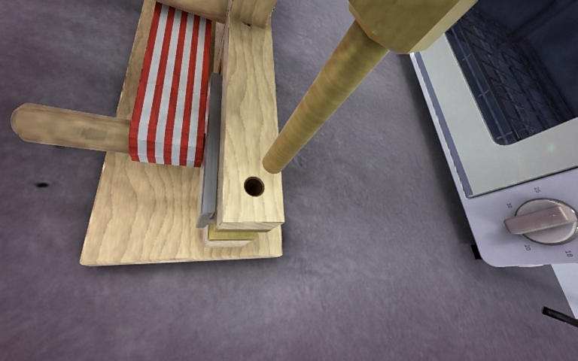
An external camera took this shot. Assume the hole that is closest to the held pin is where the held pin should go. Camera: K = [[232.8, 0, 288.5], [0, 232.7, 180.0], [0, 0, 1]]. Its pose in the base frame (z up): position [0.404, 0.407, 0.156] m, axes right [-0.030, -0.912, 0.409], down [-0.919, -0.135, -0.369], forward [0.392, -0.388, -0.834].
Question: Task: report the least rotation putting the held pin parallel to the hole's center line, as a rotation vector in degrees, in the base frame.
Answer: [1, 0, 0]
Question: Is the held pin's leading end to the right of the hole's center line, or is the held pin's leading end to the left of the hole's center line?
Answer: Left
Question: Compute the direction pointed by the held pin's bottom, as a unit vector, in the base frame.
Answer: [0.00, -0.02, -1.00]
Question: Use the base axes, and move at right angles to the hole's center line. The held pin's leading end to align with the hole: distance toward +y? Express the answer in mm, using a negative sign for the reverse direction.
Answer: -1.5
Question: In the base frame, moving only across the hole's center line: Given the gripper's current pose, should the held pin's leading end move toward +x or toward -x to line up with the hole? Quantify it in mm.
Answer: +x, 2.2 mm
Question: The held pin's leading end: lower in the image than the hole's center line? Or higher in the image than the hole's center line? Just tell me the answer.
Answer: Lower
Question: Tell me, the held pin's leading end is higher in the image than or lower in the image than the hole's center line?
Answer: Lower
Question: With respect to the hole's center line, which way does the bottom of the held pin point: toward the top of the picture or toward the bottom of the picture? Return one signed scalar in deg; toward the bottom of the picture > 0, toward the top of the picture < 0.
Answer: -0.3
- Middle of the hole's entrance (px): (254, 186)
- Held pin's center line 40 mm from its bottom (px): (371, 37)
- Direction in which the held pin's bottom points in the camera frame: [-0.39, 0.37, 0.84]
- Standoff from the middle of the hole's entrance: 21.5 mm
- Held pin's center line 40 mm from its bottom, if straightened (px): (375, 38)
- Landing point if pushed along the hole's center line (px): (250, 191)
